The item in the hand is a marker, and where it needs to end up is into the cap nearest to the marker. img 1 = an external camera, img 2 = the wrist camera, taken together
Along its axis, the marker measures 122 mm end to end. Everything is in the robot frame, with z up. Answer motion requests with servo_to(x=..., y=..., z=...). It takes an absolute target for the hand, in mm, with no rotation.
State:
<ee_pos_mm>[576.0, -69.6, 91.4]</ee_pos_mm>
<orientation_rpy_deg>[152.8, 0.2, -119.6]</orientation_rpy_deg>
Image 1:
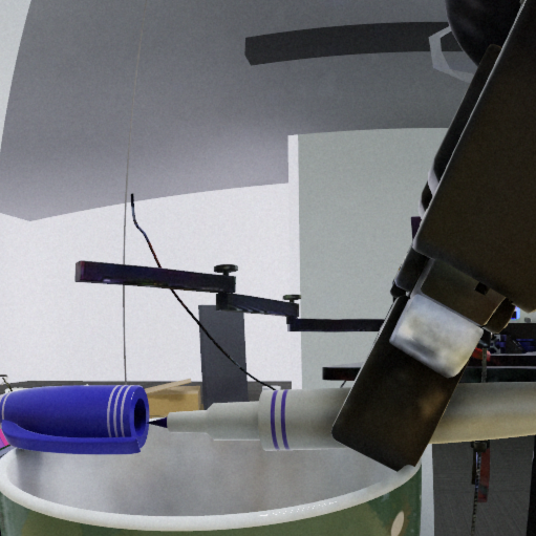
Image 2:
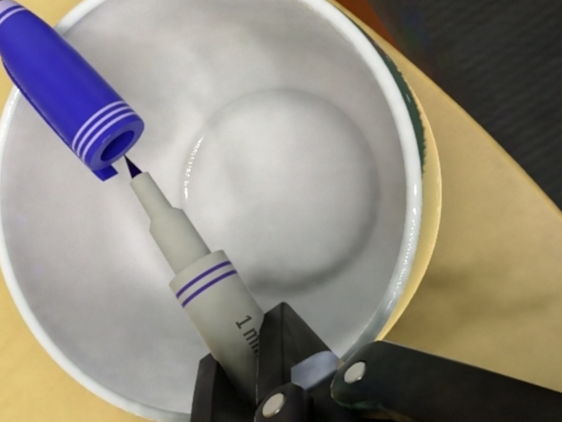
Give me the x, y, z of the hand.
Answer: [576.0, -69.6, 91.4]
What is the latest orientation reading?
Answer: [152.8, 0.2, -119.6]
